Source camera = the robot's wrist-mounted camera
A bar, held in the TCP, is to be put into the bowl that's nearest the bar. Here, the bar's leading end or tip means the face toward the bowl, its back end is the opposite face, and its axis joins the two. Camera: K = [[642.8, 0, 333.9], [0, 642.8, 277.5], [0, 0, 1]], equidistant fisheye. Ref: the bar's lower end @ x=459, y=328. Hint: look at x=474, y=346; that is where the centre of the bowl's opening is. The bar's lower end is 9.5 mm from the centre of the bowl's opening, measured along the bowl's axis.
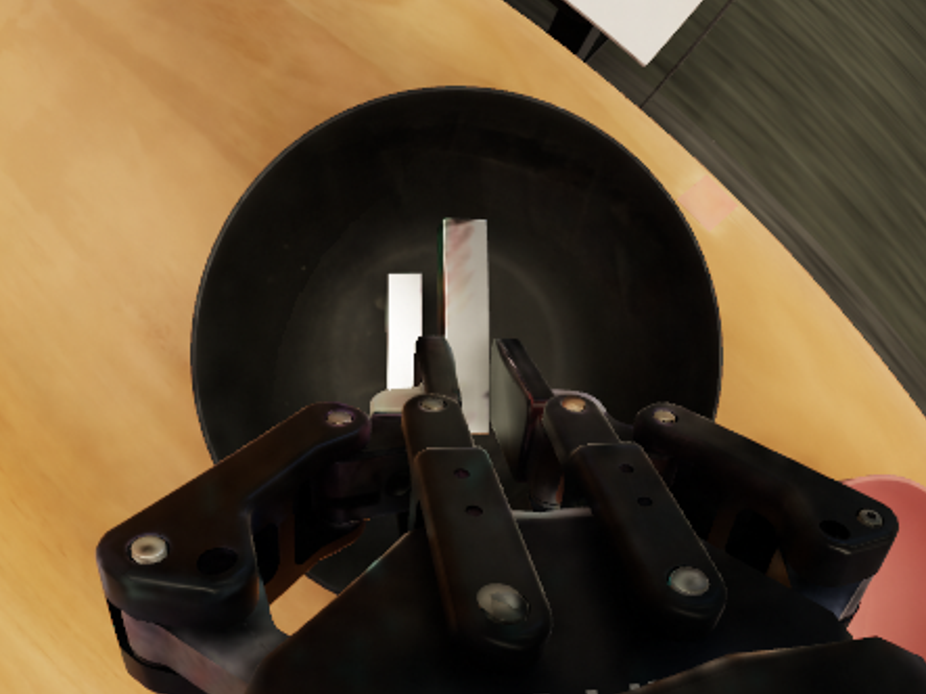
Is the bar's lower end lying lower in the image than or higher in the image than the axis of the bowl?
Higher
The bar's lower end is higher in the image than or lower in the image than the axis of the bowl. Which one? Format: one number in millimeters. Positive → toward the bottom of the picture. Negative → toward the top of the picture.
-4.3
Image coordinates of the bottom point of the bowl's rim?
x=473, y=619
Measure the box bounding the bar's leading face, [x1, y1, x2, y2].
[436, 227, 480, 432]
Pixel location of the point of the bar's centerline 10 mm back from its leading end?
x=466, y=324
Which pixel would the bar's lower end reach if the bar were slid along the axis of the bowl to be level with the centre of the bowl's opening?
x=455, y=331
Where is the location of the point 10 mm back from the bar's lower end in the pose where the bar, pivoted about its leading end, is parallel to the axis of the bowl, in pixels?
x=464, y=324
